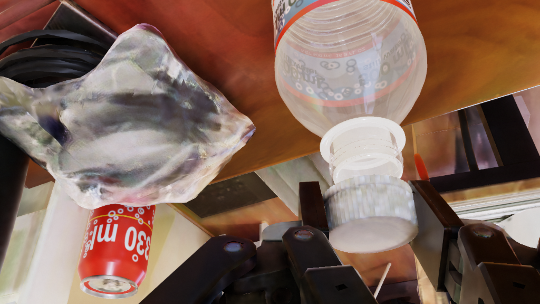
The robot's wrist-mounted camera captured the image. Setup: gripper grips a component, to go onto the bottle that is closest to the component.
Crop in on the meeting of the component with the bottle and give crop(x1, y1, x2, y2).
crop(280, 70, 440, 230)
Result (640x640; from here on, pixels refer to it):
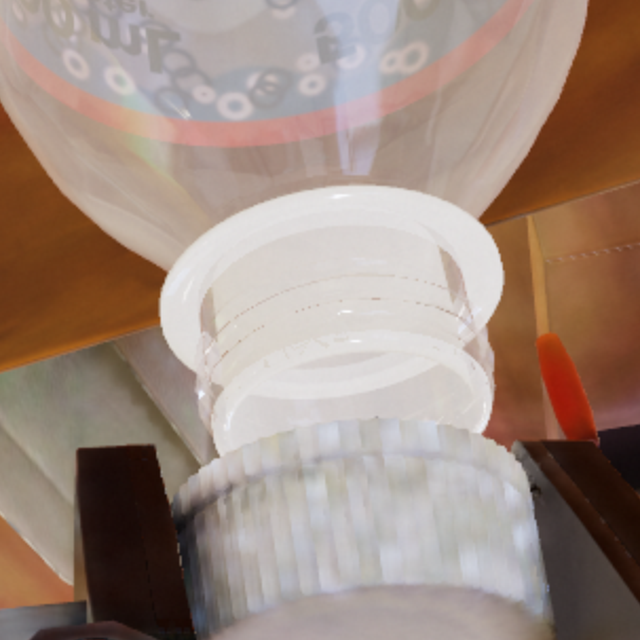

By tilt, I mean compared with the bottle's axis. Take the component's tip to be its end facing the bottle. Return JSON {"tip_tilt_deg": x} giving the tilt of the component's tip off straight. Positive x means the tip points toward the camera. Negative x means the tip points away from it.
{"tip_tilt_deg": 2}

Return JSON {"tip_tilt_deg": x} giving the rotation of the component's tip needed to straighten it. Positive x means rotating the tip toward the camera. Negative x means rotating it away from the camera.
{"tip_tilt_deg": -2}

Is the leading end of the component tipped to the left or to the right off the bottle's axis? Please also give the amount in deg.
0 degrees

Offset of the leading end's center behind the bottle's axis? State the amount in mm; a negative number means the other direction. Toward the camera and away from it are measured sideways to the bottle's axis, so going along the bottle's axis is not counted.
-5.2

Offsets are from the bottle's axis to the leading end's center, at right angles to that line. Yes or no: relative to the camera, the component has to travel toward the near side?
No

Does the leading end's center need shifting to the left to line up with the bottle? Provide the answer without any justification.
No

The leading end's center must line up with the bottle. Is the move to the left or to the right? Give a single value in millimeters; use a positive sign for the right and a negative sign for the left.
+1.8
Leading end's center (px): [343, 507]
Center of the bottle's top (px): [351, 424]
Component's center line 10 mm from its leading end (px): [360, 614]
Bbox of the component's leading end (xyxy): [165, 413, 527, 588]
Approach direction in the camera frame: [-0.02, -0.80, 0.59]
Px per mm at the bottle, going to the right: 11.3
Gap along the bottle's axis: 11.4 mm
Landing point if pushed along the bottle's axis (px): [325, 396]
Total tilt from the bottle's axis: 2 degrees
